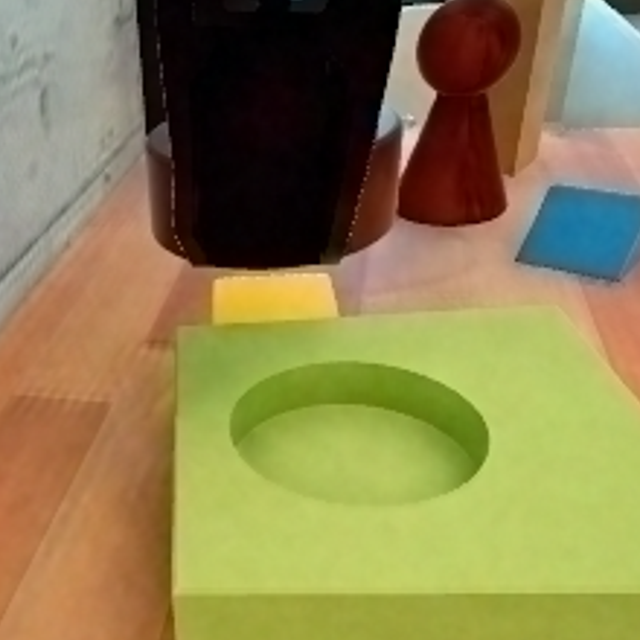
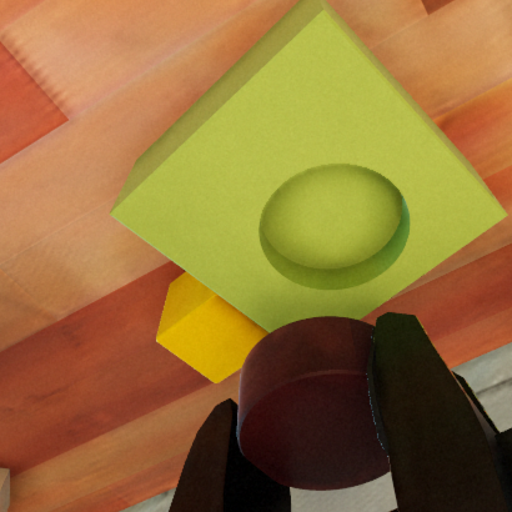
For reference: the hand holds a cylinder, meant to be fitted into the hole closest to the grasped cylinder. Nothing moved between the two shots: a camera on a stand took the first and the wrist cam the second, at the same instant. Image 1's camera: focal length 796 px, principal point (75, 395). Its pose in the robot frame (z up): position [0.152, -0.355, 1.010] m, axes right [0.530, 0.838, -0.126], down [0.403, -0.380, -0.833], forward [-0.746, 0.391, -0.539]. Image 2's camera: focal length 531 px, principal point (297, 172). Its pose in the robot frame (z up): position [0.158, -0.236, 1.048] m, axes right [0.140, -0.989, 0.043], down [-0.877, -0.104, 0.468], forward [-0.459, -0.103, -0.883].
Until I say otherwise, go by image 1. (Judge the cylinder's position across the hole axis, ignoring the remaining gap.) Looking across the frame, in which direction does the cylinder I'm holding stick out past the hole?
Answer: To the left.
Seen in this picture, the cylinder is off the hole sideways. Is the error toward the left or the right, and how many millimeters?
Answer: Toward the left, 15.2 mm
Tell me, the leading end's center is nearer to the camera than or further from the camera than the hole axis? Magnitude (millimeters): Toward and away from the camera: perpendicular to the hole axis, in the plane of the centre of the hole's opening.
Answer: further, 17.1 mm
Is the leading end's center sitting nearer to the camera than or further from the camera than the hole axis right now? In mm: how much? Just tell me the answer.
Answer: further, 17.1 mm
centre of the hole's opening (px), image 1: (353, 425)
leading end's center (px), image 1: (269, 222)
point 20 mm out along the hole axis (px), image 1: (361, 322)
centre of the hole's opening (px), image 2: (334, 231)
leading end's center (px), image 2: (323, 376)
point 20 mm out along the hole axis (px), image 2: (343, 277)
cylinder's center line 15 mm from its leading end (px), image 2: (329, 431)
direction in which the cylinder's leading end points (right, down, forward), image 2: [-0.05, -0.47, 0.88]
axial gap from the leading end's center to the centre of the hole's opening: 30.2 mm
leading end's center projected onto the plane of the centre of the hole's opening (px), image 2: (314, 293)
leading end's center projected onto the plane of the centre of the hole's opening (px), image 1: (268, 370)
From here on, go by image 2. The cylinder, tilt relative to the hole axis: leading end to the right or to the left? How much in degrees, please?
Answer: 0°
